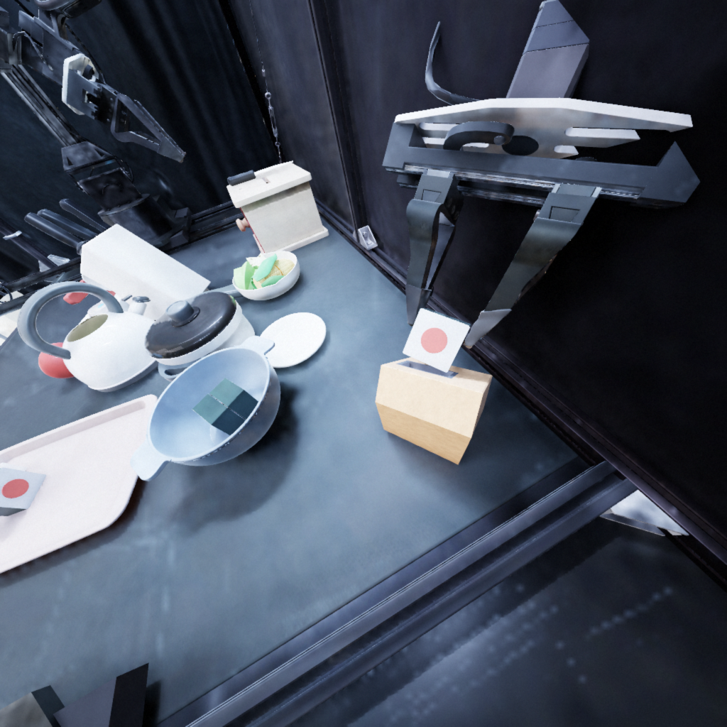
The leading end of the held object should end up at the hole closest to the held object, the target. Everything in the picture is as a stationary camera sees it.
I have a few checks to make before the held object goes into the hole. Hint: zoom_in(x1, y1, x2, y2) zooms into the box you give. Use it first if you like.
zoom_in(380, 290, 480, 390)
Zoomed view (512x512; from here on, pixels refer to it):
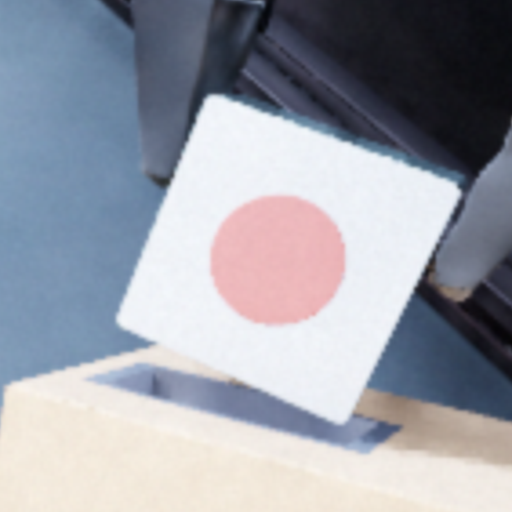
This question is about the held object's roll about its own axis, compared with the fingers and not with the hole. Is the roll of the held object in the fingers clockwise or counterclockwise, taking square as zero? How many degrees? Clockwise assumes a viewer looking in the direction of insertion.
counterclockwise, 5 degrees
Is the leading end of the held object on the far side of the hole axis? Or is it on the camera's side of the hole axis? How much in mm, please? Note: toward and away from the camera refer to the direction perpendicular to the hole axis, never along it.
Unclear from this view: somewhere between 6.0 mm to the camera's side and 6.0 mm to the far side. A closer look or another angle would help.
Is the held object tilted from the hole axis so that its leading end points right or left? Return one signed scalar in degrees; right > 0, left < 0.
-12
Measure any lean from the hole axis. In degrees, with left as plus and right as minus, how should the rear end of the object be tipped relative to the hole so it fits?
+12°
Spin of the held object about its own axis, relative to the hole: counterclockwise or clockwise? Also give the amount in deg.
counterclockwise, 8 degrees
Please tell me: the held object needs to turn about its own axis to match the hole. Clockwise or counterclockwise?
clockwise
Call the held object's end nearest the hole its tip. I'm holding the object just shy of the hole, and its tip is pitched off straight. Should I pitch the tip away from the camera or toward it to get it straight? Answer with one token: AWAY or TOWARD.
TOWARD
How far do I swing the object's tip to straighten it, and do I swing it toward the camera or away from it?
5°, toward the camera
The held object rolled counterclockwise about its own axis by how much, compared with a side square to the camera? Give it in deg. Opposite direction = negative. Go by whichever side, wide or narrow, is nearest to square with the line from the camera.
-6
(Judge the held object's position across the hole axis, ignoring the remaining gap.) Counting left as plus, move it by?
-1.5 mm
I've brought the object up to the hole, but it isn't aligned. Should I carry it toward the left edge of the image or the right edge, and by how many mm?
The right edge, 1.5 mm
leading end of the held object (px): [239, 360]
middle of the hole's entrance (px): [241, 402]
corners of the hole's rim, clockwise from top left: [102, 383], [157, 366], [380, 422], [344, 447]
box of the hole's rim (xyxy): [102, 366, 380, 447]
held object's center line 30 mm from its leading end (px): [322, 173]
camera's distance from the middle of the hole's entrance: 18.9 cm
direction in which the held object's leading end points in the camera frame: [-0.30, 0.88, 0.36]
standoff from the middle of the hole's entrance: 6.3 mm
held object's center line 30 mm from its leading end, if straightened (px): [280, 162]
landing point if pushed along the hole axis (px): [231, 400]
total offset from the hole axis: 1.5 mm
